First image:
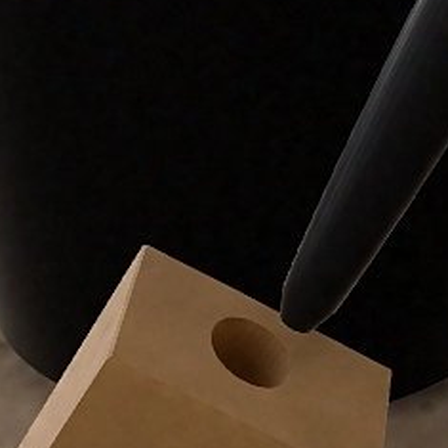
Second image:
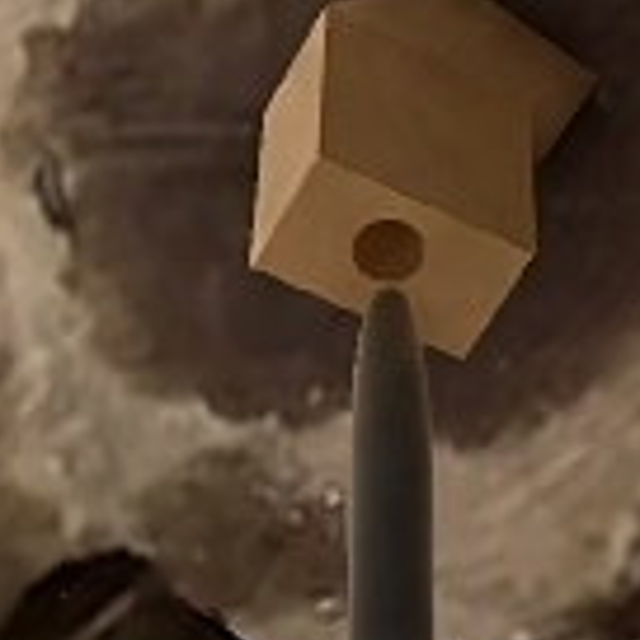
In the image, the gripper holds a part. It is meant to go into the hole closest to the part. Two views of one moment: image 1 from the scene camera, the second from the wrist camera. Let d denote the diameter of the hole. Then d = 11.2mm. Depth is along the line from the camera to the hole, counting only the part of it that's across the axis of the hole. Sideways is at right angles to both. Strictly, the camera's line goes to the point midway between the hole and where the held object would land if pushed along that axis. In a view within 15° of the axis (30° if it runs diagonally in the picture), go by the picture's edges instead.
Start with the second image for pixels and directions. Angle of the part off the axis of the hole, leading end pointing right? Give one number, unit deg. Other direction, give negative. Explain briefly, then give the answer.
Leading end at (389, 299)
50 mm back along its center line: (391, 444)
If it were straight, that would be at (384, 510)
The difference has a component of 5.4 px right
At about 7.51 px/mm, that's 5.4 / 7.51 = 0.7 mm
Its rear end leans asin(0.7 / 50) = 1° that way, so its leading end points left
=> -1
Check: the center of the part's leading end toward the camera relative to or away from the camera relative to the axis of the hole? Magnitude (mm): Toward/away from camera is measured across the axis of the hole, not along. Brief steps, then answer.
The second image: leading end at (389, 299), hole at (388, 251)
The first image: leading end at (295, 322), hole at (251, 351)
Let g be the gap along the axis, d the offset away from the second image's camera, and s the offset to the right in the second image
s ≈ 0.3 mm
In the second image it looks 7.1 mm out along the axis: 0.55 g + 0.84 d = 7.1
In the first image it looks 5.9 mm out along the axis: 0.79 g - 0.45 d + 0.42 s = 5.9
Solving: g = 8.8 mm, d = 2.7 mm
=> Away, 2.7 mm
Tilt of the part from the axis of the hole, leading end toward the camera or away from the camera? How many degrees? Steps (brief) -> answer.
If it were straight, the part would be seen about 34° from end-on
It's seen about 22° from end-on
Its rear end leans 34 - 22 = 12° toward the camera, so its leading end points away from the camera
=> Away, 12 degrees
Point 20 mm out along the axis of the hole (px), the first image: (336, 239)
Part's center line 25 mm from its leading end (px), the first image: (399, 138)
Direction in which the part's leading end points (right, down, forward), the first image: [-0.36, 0.73, 0.58]
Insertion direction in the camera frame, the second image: [0.02, -0.68, 0.73]
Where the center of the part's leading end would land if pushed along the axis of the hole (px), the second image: (390, 266)
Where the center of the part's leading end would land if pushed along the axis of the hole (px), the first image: (259, 369)
